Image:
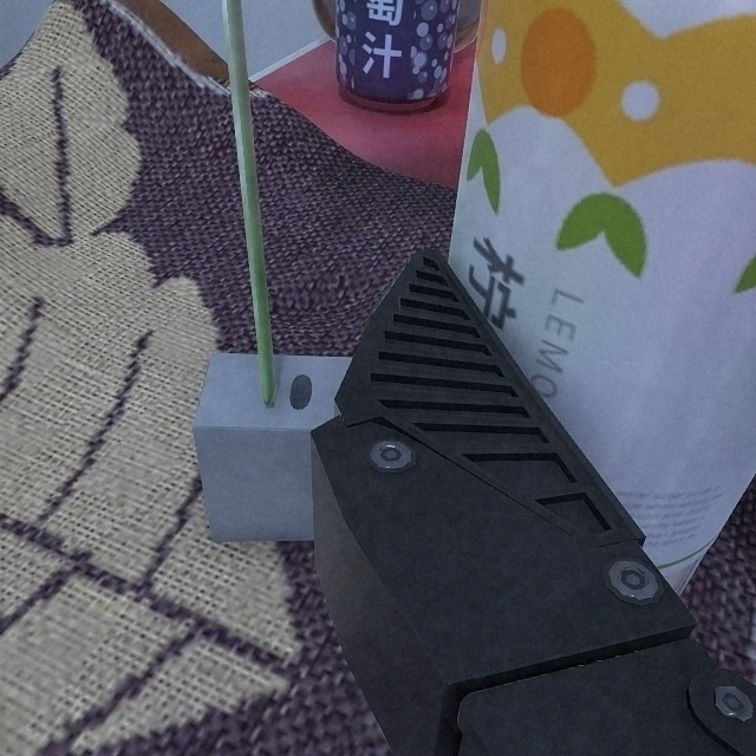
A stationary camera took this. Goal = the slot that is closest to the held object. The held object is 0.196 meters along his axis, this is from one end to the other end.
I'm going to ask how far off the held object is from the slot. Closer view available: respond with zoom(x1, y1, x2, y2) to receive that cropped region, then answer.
zoom(180, 230, 410, 460)
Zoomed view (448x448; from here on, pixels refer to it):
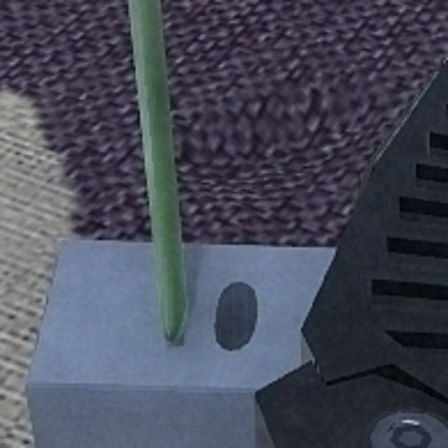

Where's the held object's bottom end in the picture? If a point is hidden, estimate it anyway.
[176, 320]

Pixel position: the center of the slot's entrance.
[236, 315]

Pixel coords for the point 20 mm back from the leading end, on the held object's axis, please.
[159, 151]

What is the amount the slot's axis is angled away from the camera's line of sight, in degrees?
46.4

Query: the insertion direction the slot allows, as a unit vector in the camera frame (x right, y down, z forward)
[-0.06, 0.74, 0.67]

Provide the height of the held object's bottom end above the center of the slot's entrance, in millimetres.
1

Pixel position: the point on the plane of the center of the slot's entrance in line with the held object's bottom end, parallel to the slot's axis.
[176, 325]

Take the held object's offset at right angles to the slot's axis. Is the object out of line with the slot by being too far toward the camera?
Yes

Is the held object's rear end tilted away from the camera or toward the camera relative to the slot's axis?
away

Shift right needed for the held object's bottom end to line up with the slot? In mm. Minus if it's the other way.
7

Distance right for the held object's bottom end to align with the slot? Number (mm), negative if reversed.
7

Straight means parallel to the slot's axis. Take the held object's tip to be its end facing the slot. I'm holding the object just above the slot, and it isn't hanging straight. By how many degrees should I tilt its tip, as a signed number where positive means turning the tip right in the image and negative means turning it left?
-1.8°

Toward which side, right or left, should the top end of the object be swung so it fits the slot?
right
